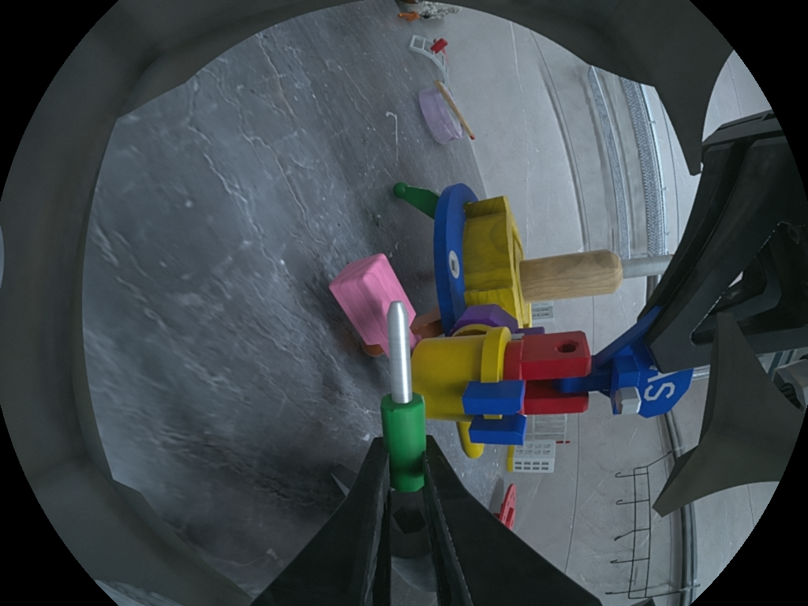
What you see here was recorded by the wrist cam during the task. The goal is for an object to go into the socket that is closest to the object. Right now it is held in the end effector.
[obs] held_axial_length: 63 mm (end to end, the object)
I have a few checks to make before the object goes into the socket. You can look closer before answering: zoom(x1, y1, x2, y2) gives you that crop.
zoom(320, 330, 540, 550)
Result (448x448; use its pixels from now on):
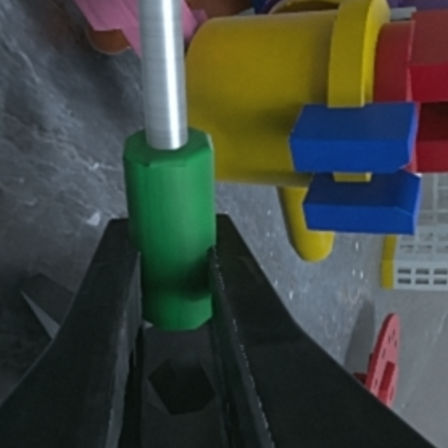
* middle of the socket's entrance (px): (183, 383)
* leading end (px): (177, 308)
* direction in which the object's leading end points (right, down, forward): [0.05, 0.99, 0.13]
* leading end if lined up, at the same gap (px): (143, 307)
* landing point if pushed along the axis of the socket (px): (213, 385)
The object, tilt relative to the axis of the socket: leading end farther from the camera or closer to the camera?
closer
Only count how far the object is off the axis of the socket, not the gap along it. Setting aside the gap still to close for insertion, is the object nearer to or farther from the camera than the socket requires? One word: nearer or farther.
nearer
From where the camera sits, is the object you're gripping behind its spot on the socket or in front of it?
In front
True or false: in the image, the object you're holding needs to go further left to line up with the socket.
True
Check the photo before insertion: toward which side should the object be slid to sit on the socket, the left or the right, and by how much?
The left, 5.3 mm
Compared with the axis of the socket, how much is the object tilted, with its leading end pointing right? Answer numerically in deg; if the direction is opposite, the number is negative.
-14
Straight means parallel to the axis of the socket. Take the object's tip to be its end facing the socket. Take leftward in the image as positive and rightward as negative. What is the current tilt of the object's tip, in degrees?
14°
